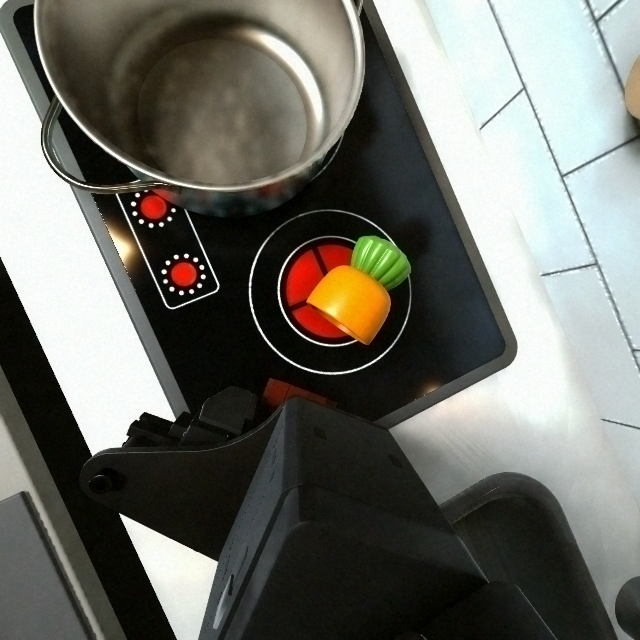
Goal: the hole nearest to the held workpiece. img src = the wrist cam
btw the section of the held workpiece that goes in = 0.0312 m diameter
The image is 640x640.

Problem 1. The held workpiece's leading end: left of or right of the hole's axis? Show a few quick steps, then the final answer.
Leading end at [303, 390], hole at [336, 323]
Gap along the axis ≈ 33.4 mm
Pushed straight in, it lands at [347, 328]
Its miss has a component of 11.3 px right
Scale that way ≈ 2.14 px/mm
Offset = 11.3 / 2.14 = 5.3 mm
So: Right
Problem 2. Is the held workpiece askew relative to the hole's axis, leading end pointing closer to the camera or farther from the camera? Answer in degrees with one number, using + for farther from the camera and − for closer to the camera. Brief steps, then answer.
If it were straight, the held workpiece would be seen about 99° from end-on
It's seen about 88° from end-on
Its rear end leans 99 - 88 = 11° closer to the camera, so its leading end points farther from the camera
So: 11
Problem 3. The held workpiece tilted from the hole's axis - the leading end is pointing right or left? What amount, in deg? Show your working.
Leading end at [303, 390]
10 mm back along its center line: [295, 412]
If it were straight, that would be at [290, 408]
The difference has a component of 5.8 px right
At about 2.29 px/mm, that's 5.8 / 2.29 = 2.5 mm
Its rear end leans asin(2.5 / 10) = 14° that way, so its leading end points left
So: Left, 14°
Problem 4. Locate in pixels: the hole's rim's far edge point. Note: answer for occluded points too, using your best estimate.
[336, 325]
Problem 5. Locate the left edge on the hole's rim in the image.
[308, 304]
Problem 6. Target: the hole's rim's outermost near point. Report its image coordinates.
[337, 321]
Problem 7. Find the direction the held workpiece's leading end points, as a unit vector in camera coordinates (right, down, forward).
[0.35, -0.91, 0.24]
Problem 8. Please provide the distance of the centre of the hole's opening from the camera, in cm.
16.9 cm
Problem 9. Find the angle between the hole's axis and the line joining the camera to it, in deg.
86°
